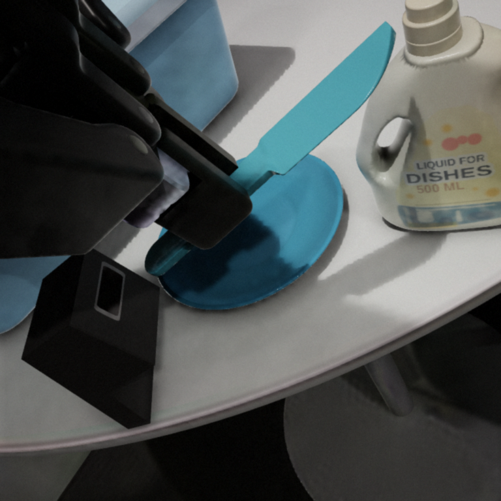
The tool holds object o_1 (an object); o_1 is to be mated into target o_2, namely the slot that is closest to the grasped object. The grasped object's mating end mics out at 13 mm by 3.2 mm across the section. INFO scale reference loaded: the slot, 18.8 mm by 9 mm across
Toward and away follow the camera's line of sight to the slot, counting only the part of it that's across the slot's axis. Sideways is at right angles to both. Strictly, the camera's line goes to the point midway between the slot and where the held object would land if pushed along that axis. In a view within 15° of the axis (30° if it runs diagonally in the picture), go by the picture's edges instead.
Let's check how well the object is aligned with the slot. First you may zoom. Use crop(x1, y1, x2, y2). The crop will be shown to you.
crop(60, 210, 190, 340)
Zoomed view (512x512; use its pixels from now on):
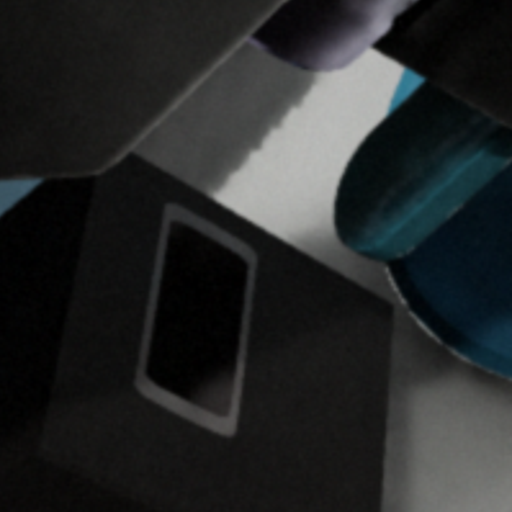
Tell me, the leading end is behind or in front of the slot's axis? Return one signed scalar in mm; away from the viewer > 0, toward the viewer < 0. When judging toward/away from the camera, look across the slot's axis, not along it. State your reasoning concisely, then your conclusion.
Leading end at (345, 231), slot at (199, 316)
Gap along the axis ≈ 18.9 mm
Pushed straight in, it lands at (205, 333)
Its miss has a component of 6.1 px toward the viewer
Scale that way ≈ 7.63 px/mm
Offset = 6.1 / 7.63 = 0.8 mm
Answer: -0.8
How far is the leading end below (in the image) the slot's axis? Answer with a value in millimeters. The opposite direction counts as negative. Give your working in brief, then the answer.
Leading end at (345, 231), slot at (199, 316)
Gap along the axis ≈ 18.9 mm
Pushed straight in, it lands at (205, 333)
Its miss has a component of 17.0 px toward the bottom of the picture
Scale that way ≈ 11.28 px/mm
Offset = 17.0 / 11.28 = 1.5 mm
Answer: 1.5
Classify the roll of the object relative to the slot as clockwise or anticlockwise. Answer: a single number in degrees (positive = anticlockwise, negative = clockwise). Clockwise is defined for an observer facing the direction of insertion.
5
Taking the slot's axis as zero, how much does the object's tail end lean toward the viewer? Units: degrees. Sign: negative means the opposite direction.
-8
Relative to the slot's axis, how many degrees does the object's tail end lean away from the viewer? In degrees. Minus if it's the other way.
8
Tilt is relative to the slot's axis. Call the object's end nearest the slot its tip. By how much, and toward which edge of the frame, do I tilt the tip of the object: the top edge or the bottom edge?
6° toward the top edge
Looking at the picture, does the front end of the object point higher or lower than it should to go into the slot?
lower
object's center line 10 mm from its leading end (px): (424, 159)
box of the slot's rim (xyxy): [143, 215, 250, 422]
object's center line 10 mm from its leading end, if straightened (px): (425, 173)
